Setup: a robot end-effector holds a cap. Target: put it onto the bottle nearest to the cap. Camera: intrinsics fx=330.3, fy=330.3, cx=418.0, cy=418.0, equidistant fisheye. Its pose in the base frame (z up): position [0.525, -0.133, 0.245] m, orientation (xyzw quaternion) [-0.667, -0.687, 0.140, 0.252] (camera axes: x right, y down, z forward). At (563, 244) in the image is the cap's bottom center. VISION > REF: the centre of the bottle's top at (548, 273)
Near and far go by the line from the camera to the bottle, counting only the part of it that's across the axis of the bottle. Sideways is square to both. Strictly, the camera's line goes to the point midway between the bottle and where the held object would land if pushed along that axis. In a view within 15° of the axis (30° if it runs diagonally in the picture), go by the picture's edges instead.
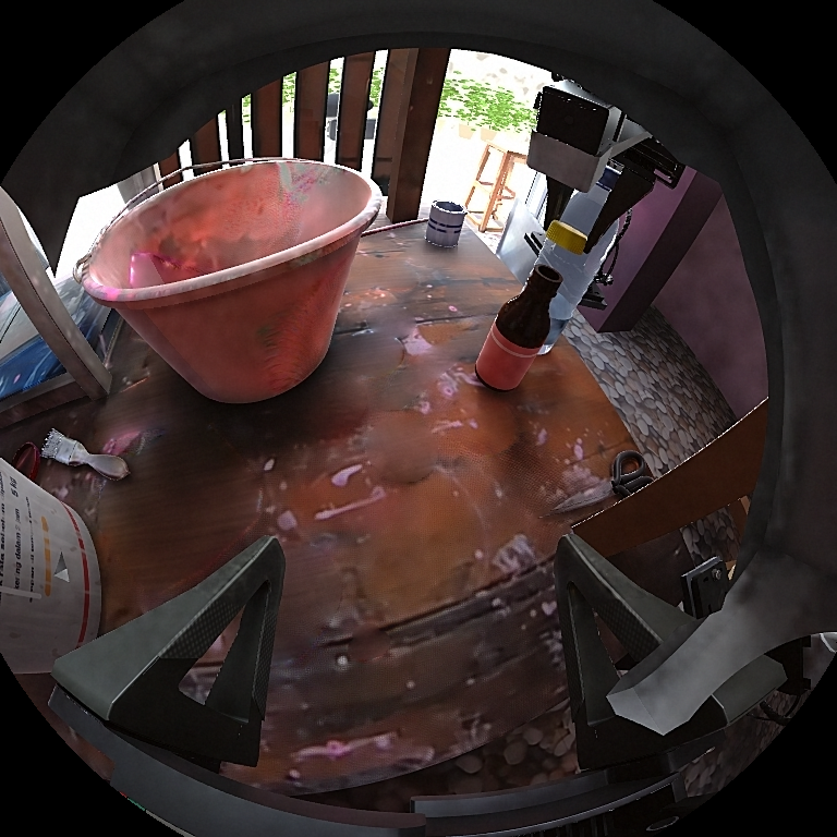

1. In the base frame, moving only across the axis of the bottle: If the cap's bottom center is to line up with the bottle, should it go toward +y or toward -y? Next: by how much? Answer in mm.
1.5 mm -y

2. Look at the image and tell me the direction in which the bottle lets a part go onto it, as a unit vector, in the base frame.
[0.00, 0.00, -1.00]

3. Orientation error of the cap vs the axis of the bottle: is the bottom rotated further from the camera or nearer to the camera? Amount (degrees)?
10.0 degrees nearer

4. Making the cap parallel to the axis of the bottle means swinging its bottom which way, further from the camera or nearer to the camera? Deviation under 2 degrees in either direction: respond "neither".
Further

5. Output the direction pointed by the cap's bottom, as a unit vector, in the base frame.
[0.14, -0.10, -0.98]

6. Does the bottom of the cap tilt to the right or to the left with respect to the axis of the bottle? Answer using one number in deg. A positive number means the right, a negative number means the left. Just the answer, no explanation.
-1.1

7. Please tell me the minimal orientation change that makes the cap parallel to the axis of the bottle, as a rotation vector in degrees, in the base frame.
[6, 8, 0]

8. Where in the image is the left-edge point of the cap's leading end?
(545, 234)

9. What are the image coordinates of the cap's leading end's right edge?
(581, 254)

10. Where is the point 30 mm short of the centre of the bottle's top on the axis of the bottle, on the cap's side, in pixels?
(563, 242)

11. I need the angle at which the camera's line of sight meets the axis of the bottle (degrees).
65.6

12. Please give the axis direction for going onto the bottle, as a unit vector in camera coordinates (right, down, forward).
[-0.16, 0.53, 0.83]

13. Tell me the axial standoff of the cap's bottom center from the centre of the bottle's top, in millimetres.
27.5

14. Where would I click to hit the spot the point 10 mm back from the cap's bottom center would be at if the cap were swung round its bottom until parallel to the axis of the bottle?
(568, 233)

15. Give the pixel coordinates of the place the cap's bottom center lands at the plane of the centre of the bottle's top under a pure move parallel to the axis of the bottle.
(549, 272)

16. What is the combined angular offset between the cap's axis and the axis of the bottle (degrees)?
10.0
